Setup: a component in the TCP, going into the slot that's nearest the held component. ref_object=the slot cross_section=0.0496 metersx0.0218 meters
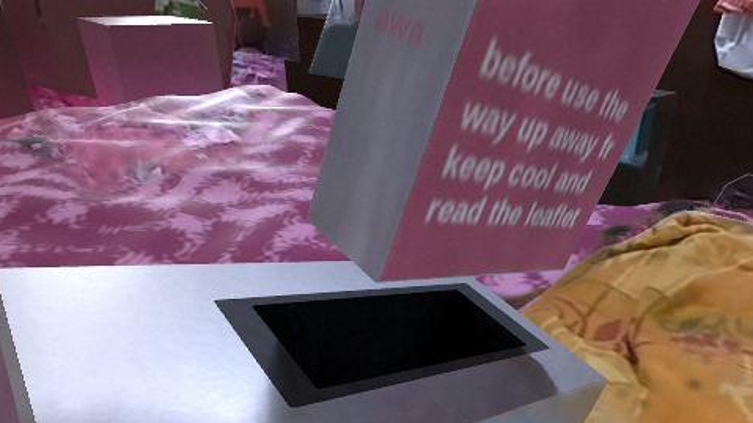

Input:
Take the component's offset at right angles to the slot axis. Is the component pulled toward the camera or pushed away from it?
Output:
pushed

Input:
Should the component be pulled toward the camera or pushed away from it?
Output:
pulled

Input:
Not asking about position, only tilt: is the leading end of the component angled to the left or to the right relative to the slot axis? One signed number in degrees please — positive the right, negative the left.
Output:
0

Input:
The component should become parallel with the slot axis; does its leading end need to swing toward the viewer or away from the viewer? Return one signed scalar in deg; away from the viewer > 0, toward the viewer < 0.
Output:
-1

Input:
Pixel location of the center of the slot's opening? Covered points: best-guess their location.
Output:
(403, 327)

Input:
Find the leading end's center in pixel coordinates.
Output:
(449, 248)

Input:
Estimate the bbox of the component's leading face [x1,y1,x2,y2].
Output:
[304, 219, 564, 284]

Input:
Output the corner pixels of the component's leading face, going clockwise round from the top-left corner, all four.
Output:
(304, 219), (495, 225), (564, 271), (375, 284)

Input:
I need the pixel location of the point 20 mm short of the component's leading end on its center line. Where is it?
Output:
(493, 136)

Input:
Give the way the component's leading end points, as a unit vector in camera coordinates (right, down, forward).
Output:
[-0.33, 0.85, 0.40]

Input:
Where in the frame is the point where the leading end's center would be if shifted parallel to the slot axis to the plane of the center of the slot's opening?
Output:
(418, 328)

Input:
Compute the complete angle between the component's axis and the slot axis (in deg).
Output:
1°
